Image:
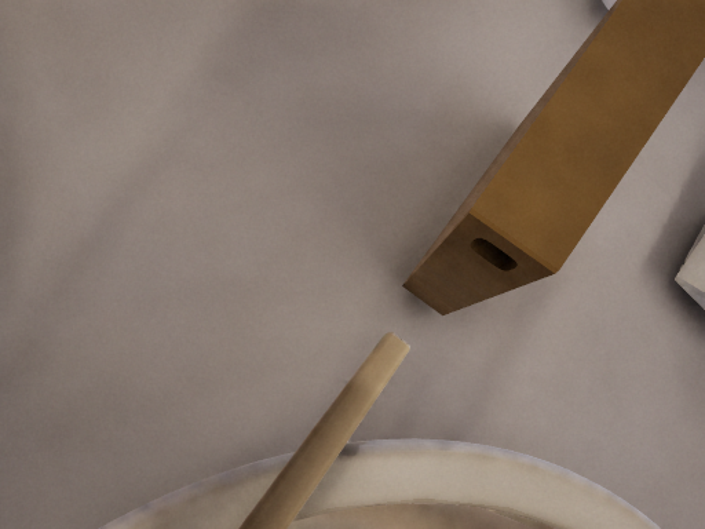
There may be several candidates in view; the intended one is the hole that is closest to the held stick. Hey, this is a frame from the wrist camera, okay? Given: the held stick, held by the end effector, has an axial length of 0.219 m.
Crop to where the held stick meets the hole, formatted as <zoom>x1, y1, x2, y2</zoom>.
<zoom>230, 119, 640, 529</zoom>
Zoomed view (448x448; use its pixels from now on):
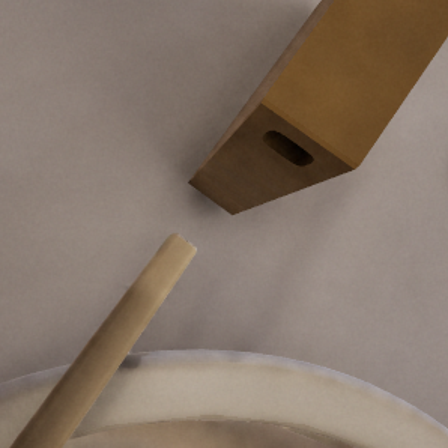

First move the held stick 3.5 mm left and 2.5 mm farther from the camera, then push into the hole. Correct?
No. That move goes the wrong way. Swing the held stick's tail end 8° farther from the camera, pivoting on its leading end. Shift the held stick 3.5 mm right and 2.5 mm farther from the camera. Then slide it straight in.

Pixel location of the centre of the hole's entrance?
[286, 148]

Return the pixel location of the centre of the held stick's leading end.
[183, 242]

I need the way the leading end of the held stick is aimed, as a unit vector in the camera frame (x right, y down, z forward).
[0.59, -0.76, 0.28]

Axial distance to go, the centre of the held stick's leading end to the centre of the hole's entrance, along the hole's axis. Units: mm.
17.0 mm

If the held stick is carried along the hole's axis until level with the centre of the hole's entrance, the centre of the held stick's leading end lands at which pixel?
[265, 127]

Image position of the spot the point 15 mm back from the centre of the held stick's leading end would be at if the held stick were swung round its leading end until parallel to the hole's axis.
[105, 351]

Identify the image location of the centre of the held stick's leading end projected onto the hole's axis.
[206, 261]

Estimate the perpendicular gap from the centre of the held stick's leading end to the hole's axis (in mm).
4.3 mm
